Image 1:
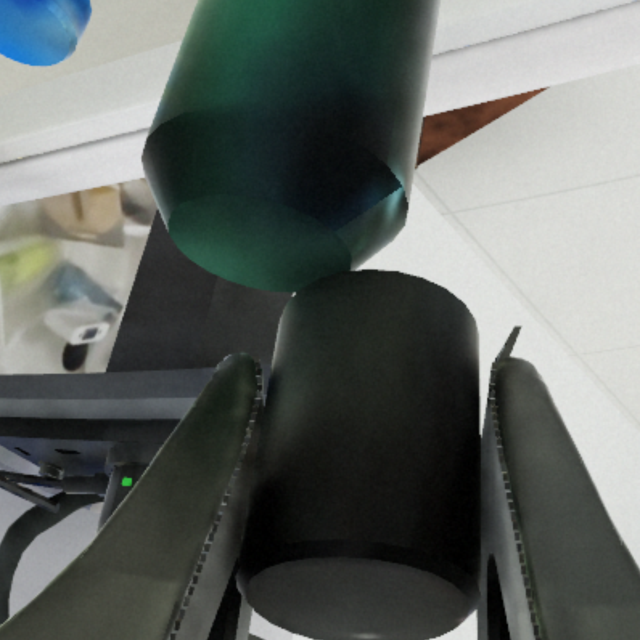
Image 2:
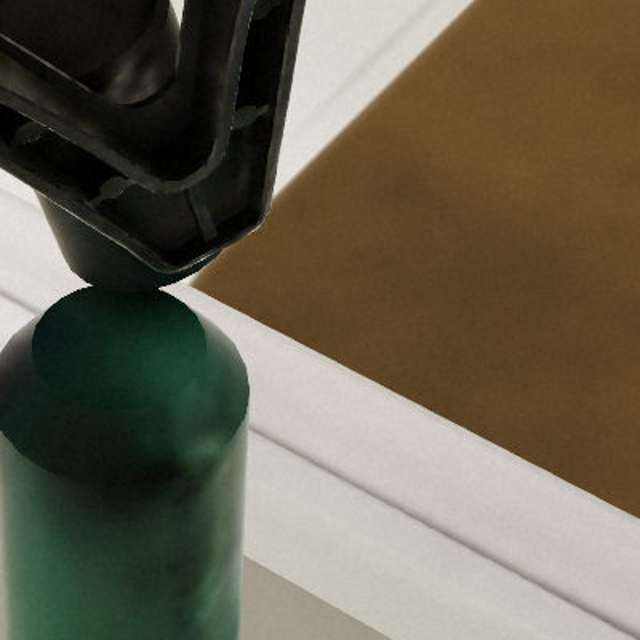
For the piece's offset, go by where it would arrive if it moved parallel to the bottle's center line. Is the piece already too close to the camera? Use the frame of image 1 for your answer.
No
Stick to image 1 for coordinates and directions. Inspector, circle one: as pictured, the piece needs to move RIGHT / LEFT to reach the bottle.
Left
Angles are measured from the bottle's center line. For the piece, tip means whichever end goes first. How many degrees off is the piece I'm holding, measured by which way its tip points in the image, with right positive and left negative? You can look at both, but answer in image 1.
-2°
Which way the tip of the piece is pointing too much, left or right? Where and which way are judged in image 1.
It points too much to the left.
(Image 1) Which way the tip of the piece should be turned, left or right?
It should be turned to the right.
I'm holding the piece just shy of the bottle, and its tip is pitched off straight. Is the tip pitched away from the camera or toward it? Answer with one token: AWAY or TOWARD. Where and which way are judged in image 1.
AWAY
